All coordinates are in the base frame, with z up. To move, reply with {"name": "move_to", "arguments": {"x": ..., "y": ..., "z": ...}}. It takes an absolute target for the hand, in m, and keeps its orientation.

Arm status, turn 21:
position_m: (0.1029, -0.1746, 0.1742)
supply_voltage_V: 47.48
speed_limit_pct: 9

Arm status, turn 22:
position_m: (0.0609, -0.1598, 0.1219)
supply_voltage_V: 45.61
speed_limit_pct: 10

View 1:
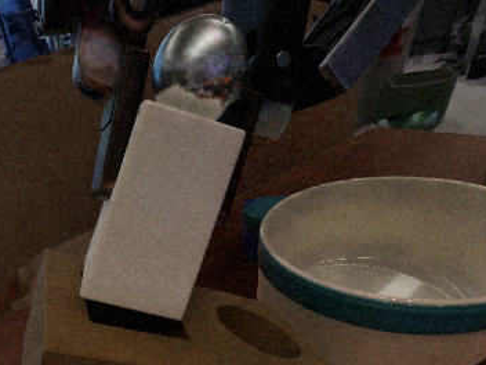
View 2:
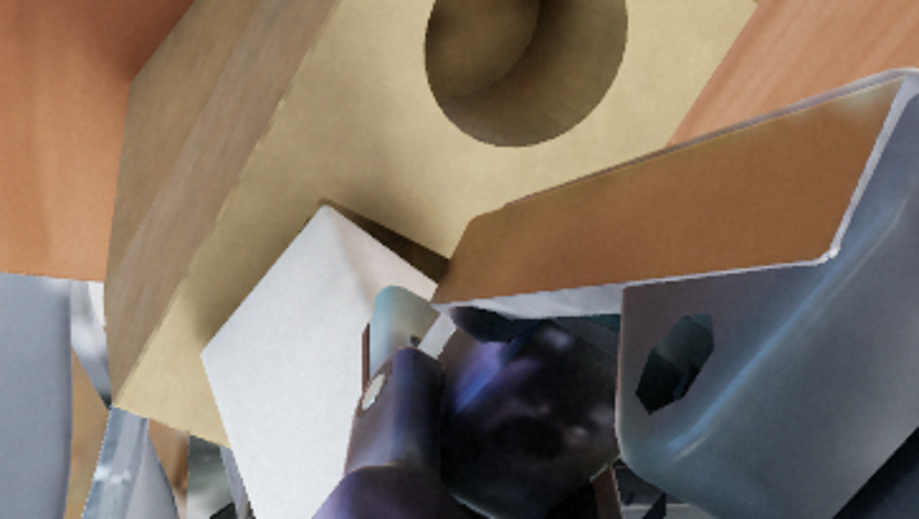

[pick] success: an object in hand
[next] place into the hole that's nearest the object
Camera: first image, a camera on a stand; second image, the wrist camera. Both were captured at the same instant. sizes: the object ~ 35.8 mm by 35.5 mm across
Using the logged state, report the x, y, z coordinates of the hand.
(0.0609, -0.1598, 0.1219)
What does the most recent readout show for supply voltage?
45.61 V
